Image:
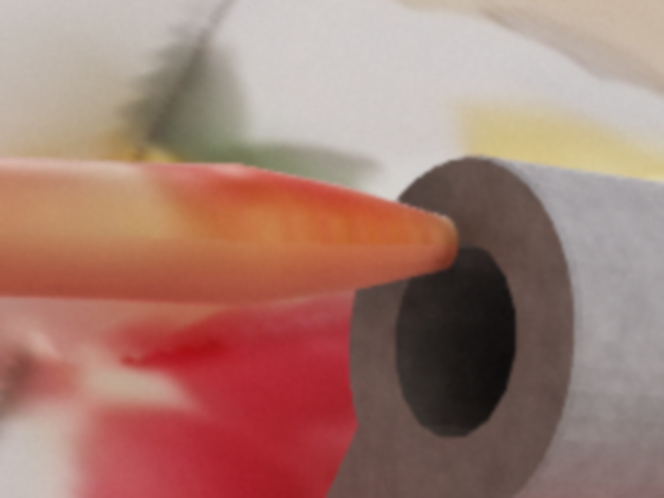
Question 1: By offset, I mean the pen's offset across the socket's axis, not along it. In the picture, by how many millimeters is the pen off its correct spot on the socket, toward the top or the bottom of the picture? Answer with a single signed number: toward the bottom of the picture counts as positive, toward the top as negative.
-7 mm

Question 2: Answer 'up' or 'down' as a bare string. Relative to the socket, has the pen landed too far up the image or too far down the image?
up

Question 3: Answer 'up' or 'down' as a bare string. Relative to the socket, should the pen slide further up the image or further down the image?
down

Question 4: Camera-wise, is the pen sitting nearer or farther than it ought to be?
farther

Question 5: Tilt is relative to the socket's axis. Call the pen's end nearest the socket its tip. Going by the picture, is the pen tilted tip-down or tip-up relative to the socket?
tip-up

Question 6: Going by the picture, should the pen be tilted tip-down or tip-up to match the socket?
tip-down

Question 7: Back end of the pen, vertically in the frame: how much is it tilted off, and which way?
4°, down

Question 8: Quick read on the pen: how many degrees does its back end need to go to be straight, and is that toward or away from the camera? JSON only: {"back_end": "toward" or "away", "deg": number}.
{"back_end": "away", "deg": 2}
